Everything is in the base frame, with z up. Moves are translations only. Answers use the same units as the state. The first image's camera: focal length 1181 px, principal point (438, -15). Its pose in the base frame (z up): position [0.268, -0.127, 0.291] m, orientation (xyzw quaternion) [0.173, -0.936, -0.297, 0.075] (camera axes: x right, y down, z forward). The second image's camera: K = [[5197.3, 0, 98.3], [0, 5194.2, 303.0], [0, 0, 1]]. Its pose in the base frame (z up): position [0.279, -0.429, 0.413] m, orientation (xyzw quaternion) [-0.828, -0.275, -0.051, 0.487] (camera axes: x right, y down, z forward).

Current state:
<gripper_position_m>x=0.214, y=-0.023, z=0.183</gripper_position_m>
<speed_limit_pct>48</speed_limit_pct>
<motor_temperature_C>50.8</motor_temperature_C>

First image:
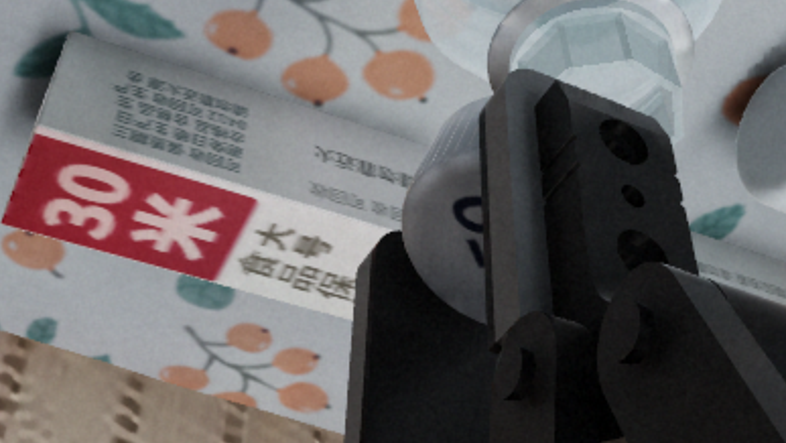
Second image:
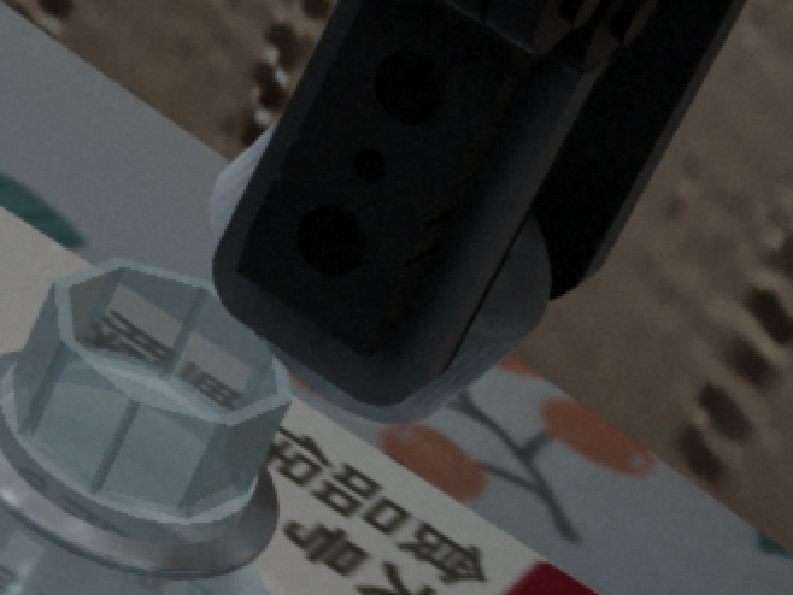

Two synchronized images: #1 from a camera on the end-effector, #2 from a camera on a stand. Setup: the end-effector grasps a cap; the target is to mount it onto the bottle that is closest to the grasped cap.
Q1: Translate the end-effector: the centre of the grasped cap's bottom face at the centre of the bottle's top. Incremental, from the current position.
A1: x=-0.010, y=-0.006, z=-0.010
